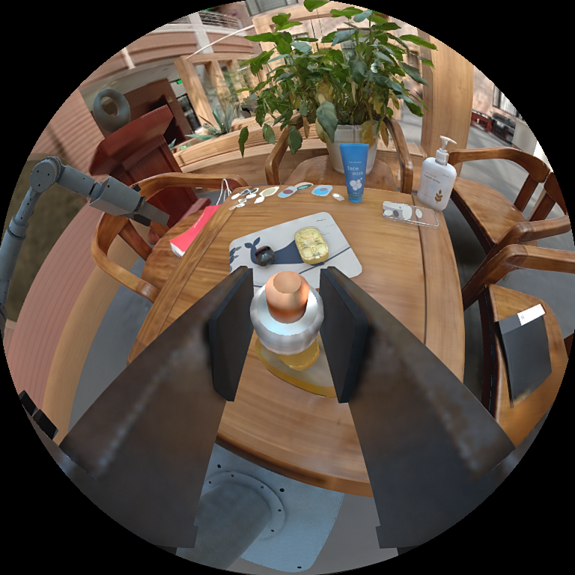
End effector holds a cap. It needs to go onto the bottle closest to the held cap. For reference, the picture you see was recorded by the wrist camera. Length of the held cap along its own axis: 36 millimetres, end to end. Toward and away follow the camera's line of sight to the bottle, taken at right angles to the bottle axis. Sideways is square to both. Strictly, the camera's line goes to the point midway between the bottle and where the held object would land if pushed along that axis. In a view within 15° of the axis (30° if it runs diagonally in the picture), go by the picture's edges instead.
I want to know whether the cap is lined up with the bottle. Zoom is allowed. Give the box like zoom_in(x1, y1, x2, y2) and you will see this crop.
zoom_in(230, 270, 370, 410)
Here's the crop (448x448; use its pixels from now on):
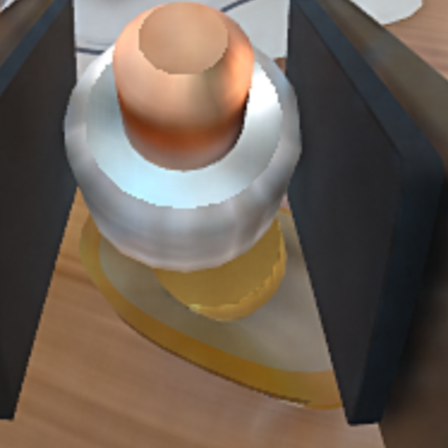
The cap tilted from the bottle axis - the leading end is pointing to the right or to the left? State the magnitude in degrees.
left, 11.2°
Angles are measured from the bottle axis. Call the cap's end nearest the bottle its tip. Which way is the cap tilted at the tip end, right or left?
Left
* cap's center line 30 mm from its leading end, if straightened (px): [125, 74]
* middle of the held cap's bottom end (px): [183, 173]
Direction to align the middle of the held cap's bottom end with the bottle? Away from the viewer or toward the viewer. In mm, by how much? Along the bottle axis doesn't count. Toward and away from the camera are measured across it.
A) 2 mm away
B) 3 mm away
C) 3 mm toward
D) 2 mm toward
C
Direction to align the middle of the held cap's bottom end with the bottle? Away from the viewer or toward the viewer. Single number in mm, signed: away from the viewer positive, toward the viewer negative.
-3
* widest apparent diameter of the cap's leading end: 202 px
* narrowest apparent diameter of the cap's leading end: 184 px
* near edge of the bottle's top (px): [248, 296]
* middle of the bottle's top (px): [212, 240]
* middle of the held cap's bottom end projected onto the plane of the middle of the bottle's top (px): [212, 221]
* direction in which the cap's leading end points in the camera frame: [0.00, 0.55, 0.84]
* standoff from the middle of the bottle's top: 25 mm
